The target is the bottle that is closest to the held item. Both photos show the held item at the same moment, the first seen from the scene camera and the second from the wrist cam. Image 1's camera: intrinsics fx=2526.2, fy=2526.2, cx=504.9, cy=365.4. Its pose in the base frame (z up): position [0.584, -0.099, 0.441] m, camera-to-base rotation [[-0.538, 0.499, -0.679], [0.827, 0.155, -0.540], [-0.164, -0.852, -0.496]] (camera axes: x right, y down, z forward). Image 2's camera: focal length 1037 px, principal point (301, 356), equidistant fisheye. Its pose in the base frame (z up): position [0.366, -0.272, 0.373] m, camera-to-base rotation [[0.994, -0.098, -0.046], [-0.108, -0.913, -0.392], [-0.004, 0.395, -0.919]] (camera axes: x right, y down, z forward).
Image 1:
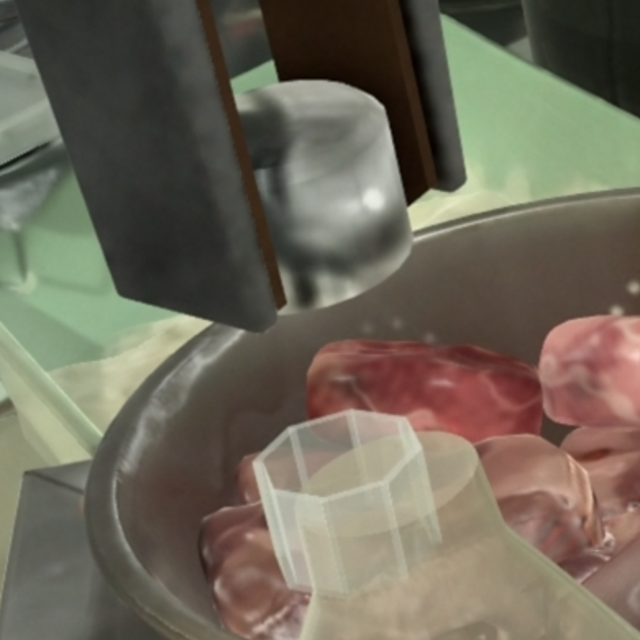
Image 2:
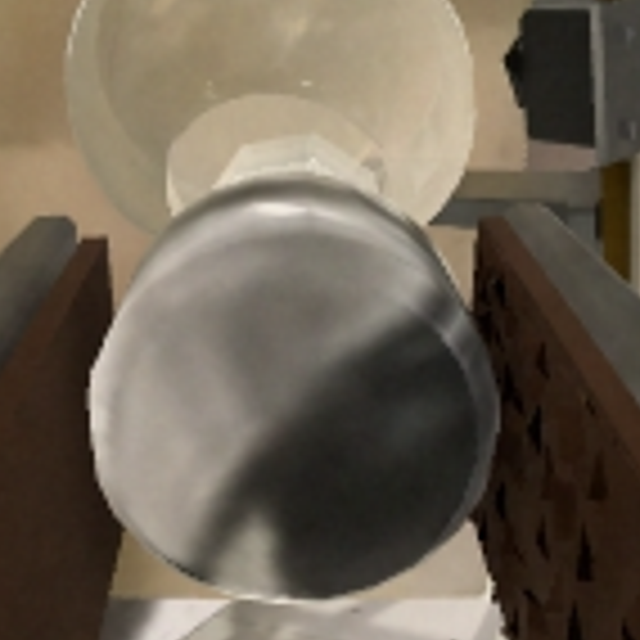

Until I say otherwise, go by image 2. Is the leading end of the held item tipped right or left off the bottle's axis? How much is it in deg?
left, 0.9°

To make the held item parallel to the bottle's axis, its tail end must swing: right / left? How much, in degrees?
left, 0.9°

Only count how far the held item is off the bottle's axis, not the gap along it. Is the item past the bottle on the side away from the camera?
No

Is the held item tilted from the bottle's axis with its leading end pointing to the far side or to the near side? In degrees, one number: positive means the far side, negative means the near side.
-0.1
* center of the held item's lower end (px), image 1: (304, 258)
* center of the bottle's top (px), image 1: (335, 454)
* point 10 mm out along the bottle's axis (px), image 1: (321, 394)
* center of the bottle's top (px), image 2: (292, 260)
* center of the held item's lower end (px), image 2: (292, 339)
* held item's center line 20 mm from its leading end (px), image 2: (293, 449)
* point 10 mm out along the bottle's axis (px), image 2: (291, 289)
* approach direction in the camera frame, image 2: [0.00, -0.40, 0.92]
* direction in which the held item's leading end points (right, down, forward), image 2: [-0.01, -0.40, 0.92]
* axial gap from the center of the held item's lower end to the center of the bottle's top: 33 mm
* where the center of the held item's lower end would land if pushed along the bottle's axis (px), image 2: (296, 233)
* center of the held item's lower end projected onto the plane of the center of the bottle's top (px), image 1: (351, 461)

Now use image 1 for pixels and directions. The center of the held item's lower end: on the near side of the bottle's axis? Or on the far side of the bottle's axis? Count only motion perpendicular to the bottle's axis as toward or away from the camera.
near side

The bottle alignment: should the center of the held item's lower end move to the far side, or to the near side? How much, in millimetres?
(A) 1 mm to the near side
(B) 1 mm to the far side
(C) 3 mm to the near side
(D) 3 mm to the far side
D
